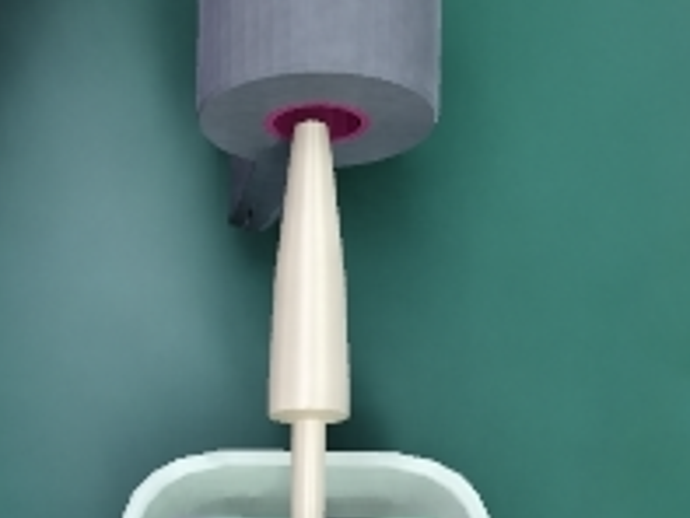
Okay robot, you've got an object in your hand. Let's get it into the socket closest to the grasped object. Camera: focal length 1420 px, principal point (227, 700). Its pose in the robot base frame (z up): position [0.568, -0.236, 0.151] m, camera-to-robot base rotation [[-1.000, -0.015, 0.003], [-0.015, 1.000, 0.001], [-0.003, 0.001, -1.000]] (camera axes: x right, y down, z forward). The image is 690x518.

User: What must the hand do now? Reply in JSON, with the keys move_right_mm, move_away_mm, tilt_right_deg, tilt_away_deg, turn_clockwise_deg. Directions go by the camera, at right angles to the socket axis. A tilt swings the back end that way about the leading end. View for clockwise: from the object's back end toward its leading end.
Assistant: {"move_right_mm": 0.5, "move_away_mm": 2.3, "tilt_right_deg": 0, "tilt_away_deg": 1, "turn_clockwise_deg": 0}
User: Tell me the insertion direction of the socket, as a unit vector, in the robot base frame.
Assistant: [0.00, -1.00, 0.00]
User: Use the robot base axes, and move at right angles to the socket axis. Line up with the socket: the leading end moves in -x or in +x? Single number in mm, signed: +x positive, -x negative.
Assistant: -0.6
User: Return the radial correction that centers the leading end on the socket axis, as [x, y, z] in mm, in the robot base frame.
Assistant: [-0.6, 0.0, -2.3]
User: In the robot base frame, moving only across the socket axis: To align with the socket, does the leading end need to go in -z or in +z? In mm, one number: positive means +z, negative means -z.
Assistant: -2.3
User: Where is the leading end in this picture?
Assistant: (311, 127)
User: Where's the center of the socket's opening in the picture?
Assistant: (317, 123)
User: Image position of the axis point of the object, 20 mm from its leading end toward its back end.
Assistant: (309, 363)
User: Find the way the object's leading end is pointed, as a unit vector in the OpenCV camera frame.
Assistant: [0.01, -1.00, 0.02]
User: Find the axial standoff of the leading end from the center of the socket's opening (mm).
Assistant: 1.3
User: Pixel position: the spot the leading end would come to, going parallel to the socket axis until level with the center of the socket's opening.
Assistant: (311, 112)
